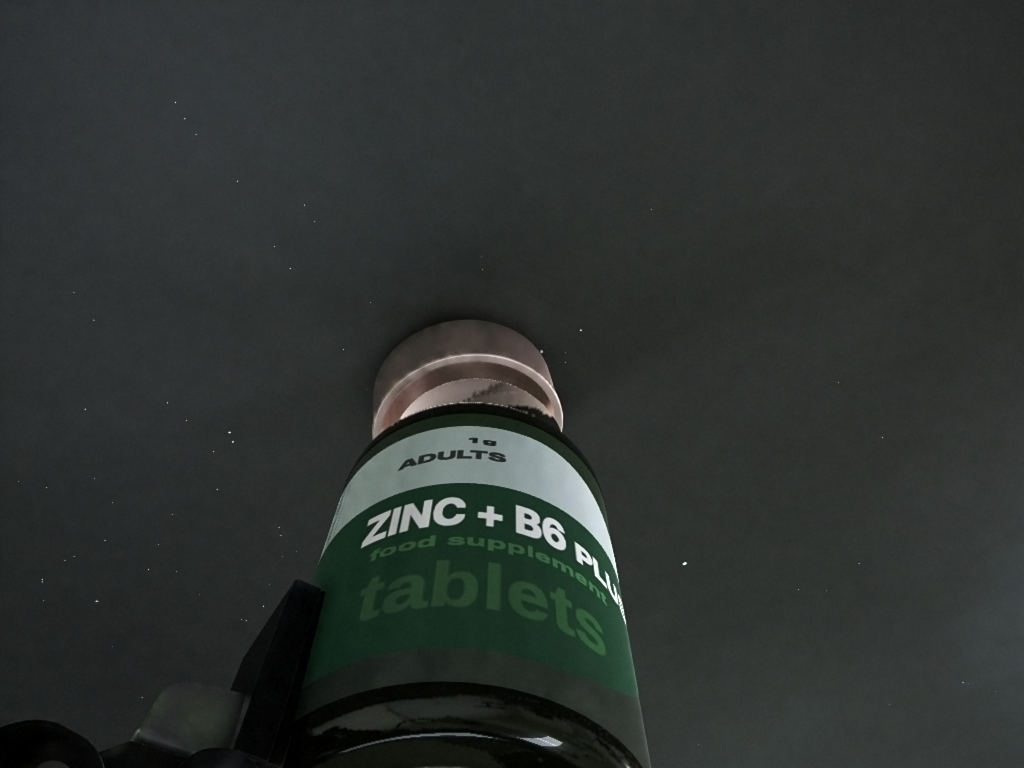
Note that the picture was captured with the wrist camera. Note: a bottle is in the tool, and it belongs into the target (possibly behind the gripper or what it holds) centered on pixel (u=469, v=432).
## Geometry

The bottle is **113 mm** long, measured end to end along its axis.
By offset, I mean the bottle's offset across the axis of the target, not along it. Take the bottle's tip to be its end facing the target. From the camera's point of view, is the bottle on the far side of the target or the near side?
The far side
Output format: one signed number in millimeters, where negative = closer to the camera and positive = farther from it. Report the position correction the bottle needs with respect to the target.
-2.8
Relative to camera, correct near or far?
Near
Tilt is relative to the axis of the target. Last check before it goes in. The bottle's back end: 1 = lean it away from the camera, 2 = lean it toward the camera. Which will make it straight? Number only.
1
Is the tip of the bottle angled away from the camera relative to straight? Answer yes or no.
yes
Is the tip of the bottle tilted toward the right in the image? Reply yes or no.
yes
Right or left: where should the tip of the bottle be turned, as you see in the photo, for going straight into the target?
left
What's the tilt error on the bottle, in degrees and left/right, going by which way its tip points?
7.3° right
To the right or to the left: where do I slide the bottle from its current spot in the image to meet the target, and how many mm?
To the left, 1.4 mm
